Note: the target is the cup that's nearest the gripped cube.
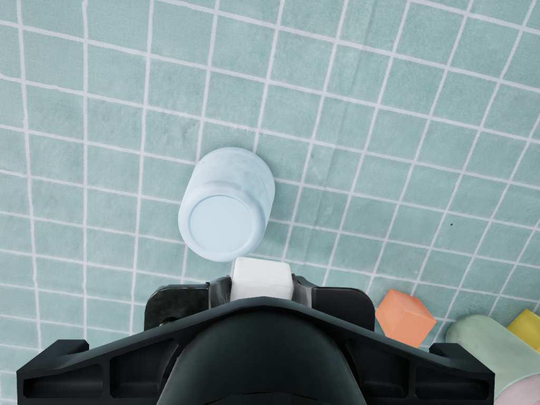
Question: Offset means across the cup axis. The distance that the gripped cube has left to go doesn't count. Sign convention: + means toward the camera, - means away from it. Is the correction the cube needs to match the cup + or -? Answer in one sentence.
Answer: The correction is +.
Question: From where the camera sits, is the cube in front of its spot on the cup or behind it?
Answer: behind
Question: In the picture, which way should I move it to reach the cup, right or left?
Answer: left
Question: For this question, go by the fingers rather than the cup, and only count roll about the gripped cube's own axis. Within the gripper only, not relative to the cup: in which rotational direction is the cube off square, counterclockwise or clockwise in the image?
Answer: Clockwise
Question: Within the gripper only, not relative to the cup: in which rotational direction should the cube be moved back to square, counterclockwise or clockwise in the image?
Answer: Counterclockwise
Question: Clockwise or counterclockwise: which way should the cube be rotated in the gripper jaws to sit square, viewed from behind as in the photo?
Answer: Counterclockwise
